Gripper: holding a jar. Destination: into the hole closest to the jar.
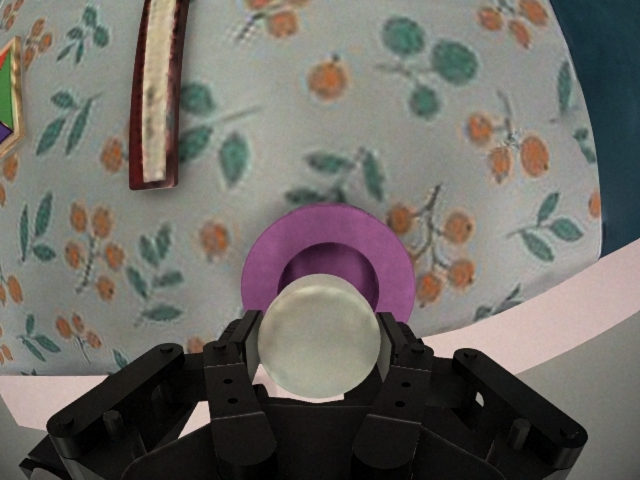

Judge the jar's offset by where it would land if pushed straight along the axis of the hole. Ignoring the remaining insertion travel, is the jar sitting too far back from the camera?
Yes.
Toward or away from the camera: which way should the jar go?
Toward the camera
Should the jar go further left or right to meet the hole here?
right
